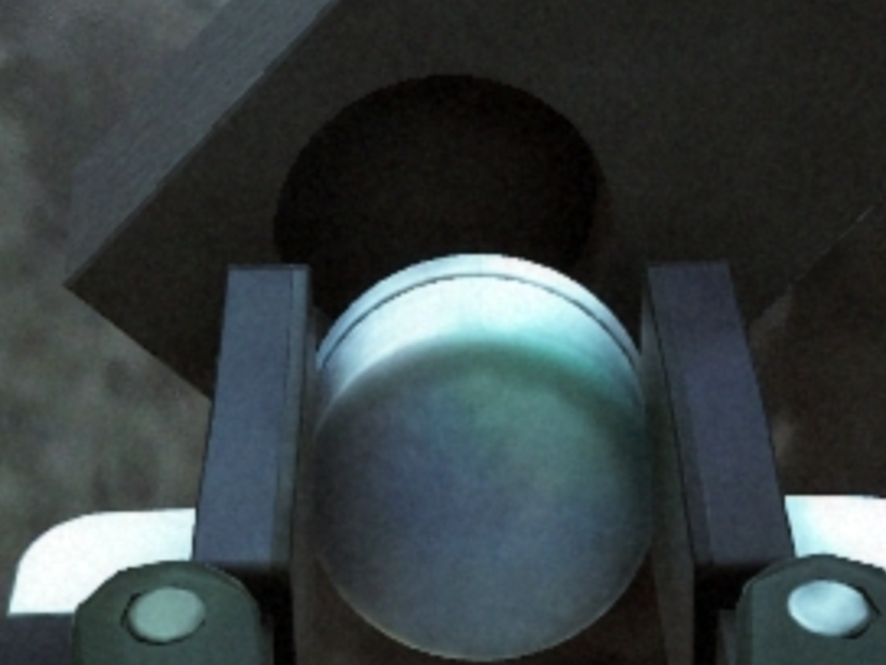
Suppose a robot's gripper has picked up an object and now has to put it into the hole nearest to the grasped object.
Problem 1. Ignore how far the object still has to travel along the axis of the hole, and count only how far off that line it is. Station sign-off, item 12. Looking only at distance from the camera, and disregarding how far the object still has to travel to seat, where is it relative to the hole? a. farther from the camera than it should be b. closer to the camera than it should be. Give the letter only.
a
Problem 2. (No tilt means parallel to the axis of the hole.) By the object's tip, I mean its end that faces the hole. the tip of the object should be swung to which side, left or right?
left
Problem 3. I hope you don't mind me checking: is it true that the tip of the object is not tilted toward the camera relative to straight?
Yes
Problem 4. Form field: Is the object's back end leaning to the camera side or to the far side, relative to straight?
The back end leans 7° to the camera side.
